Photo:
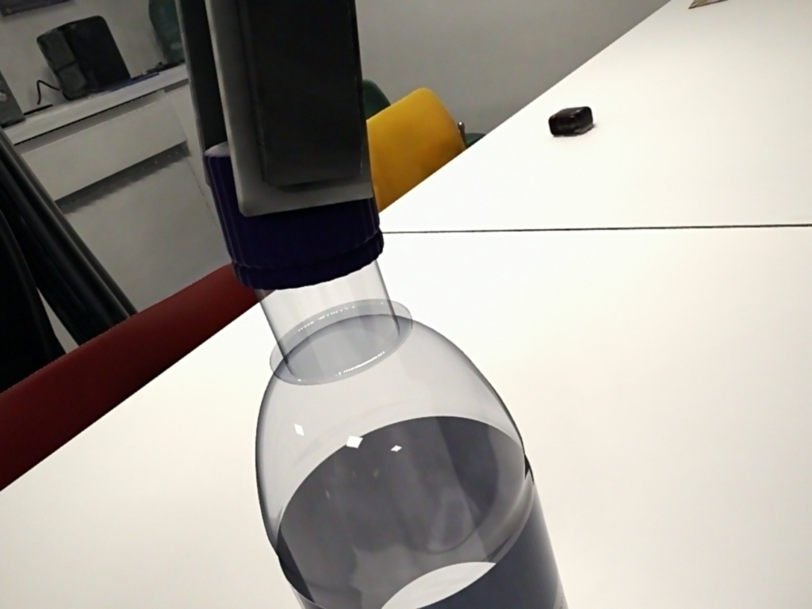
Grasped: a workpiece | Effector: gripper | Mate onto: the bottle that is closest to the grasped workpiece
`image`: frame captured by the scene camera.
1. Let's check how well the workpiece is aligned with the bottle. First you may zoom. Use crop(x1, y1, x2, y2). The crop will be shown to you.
crop(200, 160, 460, 420)
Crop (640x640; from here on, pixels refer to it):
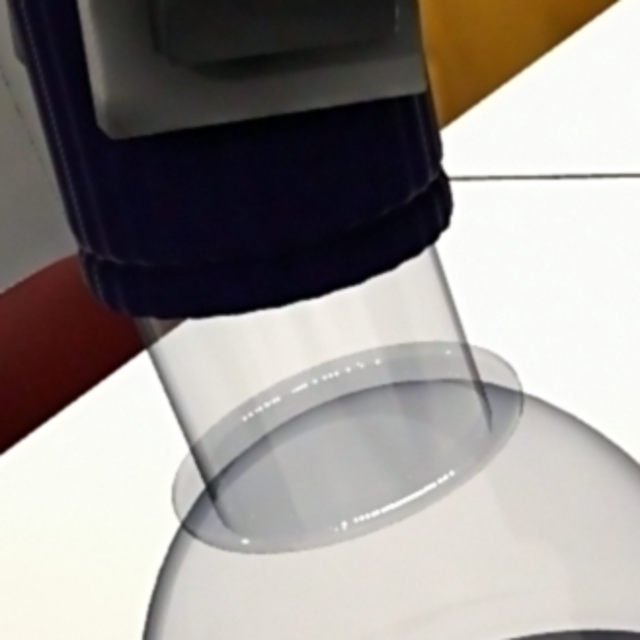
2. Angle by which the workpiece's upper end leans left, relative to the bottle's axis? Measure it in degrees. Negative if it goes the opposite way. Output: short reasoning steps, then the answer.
Leading end at [273, 250]
10 mm back along its center line: [245, 131]
If it were straight, that would be at [230, 136]
The difference has a component of 16.3 px right
At about 12.87 px/mm, that's 16.3 / 12.87 = 1.3 mm
Its upper end leans asin(1.3 / 10) = 7° that way, so its leading end points left
So: -7
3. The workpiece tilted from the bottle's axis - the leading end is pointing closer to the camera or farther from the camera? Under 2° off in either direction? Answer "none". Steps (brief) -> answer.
If it were straight, the workpiece would be seen about 71° from end-on
It's seen about 72° from end-on
Its upper end leans 72 - 71 = 1° farther from the camera, so its leading end points closer to the camera
So: none
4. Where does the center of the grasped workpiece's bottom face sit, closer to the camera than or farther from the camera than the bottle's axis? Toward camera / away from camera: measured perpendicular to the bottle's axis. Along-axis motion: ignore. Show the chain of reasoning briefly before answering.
Leading end at [273, 250], bottle at [344, 431]
Gap along the axis ≈ 17.1 mm
Pushed straight on, it lands at [342, 428]
Its miss has a component of 3.6 px farther from the camera
Scale that way ≈ 5.16 px/mm
Offset = 3.6 / 5.16 = 0.7 mm
So: farther
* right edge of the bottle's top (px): [515, 365]
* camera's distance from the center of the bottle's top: 14.2 cm
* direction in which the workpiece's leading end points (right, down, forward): [0.17, 0.91, 0.38]
